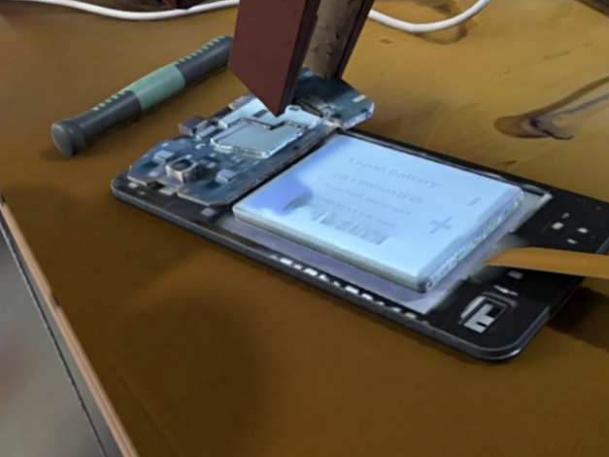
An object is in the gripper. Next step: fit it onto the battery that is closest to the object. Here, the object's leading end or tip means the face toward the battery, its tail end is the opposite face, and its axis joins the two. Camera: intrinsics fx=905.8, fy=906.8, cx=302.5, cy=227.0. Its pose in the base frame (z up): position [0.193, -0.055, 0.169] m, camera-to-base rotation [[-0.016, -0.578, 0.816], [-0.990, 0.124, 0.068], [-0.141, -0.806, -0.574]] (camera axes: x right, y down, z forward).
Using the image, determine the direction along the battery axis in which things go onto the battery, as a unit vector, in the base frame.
[0.00, 0.00, -1.00]
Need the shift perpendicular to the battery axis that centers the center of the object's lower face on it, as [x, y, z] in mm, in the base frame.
[-17.1, -15.1, 0.0]
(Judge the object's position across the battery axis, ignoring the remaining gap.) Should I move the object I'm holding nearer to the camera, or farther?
I should move it nearer.
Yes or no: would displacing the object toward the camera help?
Yes
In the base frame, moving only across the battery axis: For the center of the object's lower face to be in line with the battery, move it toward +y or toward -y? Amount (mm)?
15.1 mm -y
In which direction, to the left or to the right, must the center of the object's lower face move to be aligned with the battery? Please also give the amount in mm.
14.8 mm right
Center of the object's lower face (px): [311, 95]
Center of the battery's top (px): [373, 197]
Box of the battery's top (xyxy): [228, 130, 525, 285]
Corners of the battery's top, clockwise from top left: [228, 207], [333, 130], [525, 187], [424, 285]
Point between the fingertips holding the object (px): [285, 72]
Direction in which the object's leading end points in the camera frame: [0.12, 0.80, 0.58]
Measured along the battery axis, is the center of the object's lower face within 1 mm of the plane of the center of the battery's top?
No
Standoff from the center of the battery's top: 29.4 mm
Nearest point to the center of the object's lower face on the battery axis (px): [363, 115]
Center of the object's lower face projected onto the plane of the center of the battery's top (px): [323, 174]
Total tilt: 1 degree
